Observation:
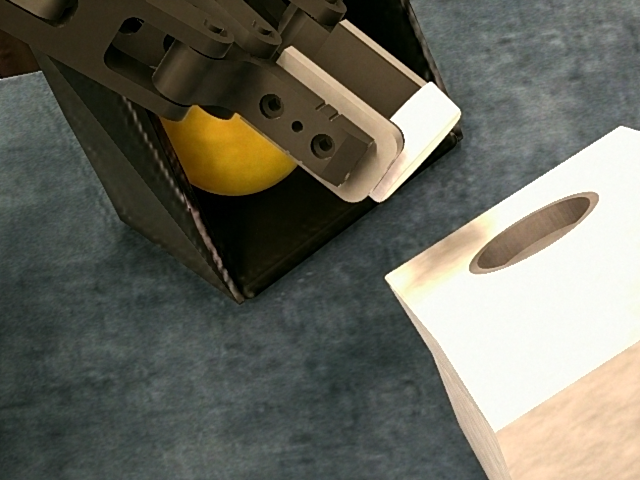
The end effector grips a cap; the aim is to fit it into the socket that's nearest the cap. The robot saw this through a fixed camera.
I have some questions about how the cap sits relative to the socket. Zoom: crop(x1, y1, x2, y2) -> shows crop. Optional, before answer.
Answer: crop(250, 0, 640, 390)
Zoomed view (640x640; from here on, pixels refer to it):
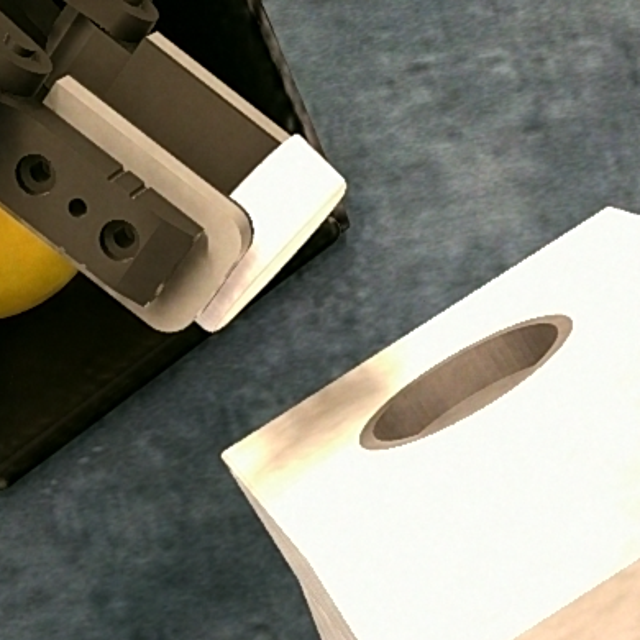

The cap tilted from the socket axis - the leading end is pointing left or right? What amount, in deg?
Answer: Right, 16°

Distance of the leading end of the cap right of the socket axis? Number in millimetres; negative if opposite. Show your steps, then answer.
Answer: Leading end at [281, 260], socket at [464, 381]
Gap along the axis ≈ 30.2 mm
Pushed straight in, it lands at [378, 420]
Its miss has a component of 93.5 px left
Scale that way ≈ 6.39 px/mm
Offset = 93.5 / 6.39 = 14.6 mm
Answer: -14.6

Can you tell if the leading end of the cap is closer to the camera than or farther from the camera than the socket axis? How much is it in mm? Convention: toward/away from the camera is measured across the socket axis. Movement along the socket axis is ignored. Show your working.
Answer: Leading end at [281, 260], socket at [464, 381]
Gap along the axis ≈ 30.2 mm
Pushed straight in, it lands at [378, 420]
Its miss has a component of 11.0 px farther from the camera
Scale that way ≈ 1.6 px/mm
Offset = 11.0 / 1.6 = 6.9 mm
Answer: Farther, 6.9 mm

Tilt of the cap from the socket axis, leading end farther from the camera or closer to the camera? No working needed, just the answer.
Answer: Closer

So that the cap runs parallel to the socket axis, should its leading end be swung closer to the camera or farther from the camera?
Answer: Farther
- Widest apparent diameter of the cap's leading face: 204 px
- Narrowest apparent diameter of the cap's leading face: 11 px
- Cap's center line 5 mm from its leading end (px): [257, 239]
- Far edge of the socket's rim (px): [449, 360]
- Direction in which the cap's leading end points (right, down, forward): [0.73, 0.68, -0.06]
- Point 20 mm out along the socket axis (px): [399, 273]
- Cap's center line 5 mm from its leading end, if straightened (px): [264, 233]
